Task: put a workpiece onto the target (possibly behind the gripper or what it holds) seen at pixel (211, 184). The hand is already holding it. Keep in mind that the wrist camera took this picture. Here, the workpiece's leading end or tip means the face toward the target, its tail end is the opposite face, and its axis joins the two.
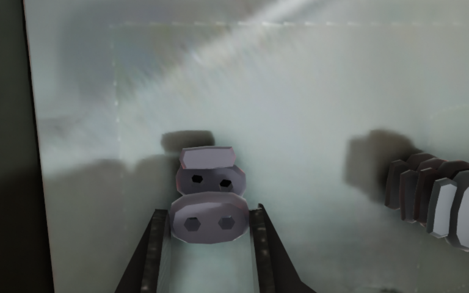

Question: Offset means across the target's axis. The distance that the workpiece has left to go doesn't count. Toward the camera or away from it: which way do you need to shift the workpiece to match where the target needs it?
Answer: Toward
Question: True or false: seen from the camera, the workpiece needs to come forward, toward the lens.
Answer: True
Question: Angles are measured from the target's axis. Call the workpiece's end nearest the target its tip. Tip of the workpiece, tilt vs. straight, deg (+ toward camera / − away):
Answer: 7°
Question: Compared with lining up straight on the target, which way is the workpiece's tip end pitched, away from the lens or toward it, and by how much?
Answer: Toward the lens, 7°
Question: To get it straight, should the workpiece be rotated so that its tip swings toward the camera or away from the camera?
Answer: Away from the camera
